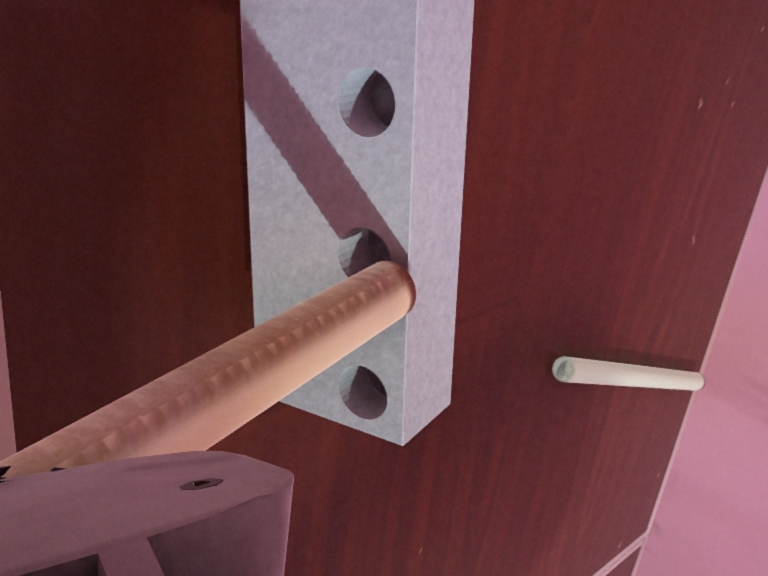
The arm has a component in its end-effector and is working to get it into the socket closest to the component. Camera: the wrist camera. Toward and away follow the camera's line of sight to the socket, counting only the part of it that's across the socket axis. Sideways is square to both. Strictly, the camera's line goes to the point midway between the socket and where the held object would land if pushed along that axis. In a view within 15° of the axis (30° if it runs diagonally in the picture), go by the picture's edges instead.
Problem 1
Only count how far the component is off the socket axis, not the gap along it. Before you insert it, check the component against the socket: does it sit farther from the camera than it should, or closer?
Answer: Closer
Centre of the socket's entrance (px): (364, 258)
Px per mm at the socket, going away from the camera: 3.0
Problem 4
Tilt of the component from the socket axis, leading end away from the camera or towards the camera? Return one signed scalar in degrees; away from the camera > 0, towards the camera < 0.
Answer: 2
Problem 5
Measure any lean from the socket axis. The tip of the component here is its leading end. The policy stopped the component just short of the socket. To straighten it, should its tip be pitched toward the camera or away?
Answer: Its tip should be pitched toward the camera.
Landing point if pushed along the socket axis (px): (399, 284)
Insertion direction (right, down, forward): [0.53, -0.30, 0.79]
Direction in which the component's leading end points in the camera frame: [0.50, -0.30, 0.81]
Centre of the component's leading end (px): (389, 289)
